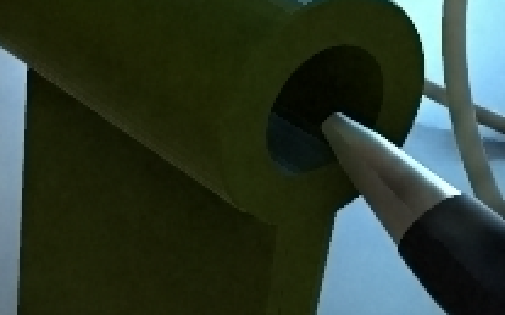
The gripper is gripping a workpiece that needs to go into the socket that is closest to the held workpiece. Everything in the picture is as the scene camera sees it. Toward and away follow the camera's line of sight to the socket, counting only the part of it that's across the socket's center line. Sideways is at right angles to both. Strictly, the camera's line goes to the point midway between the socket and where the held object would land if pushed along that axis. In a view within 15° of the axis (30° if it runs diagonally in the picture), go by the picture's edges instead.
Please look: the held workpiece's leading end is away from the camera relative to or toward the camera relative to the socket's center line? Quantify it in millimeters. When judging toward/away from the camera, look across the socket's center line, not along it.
0.5 mm toward
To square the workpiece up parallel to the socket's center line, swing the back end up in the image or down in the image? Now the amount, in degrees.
15° up
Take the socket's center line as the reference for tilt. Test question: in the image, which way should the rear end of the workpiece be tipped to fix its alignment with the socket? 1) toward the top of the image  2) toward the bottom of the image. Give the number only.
1
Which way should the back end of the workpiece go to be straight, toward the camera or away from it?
Toward the camera, by 14°.
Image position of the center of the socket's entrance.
[325, 113]
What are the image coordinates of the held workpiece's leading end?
[331, 121]
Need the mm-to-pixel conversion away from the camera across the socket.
6.3
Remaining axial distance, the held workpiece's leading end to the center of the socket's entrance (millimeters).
1.7 mm
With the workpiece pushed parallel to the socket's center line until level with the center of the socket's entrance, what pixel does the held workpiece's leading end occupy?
[320, 115]
